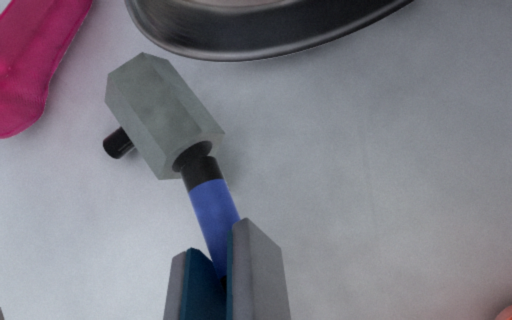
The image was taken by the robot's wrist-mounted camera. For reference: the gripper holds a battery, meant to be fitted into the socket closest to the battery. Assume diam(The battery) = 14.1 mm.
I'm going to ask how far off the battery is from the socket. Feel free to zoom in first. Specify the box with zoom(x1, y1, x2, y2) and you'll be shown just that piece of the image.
zoom(160, 100, 310, 250)
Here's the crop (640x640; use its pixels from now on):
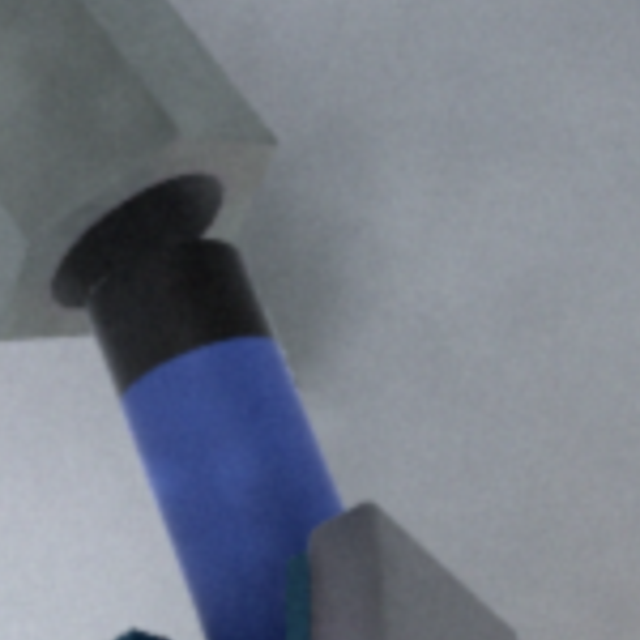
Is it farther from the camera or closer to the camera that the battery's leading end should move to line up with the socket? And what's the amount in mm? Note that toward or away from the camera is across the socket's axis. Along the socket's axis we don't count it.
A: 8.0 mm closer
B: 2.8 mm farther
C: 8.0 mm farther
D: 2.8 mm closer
B
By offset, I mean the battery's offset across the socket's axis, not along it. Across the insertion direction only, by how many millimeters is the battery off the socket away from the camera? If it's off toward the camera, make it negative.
-2.8 mm
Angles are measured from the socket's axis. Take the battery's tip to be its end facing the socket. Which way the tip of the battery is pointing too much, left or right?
It points too much to the right.
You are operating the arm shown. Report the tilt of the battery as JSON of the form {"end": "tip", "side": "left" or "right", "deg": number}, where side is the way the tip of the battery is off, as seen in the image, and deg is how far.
{"end": "tip", "side": "right", "deg": 14}
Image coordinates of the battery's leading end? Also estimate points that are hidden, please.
(157, 264)
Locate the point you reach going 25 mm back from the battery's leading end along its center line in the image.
(261, 533)
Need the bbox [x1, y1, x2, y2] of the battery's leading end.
[80, 224, 231, 303]
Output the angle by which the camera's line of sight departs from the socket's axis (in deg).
67°
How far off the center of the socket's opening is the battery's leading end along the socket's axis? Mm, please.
3.8 mm
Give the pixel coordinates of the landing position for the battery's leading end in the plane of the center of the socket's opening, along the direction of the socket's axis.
(132, 231)
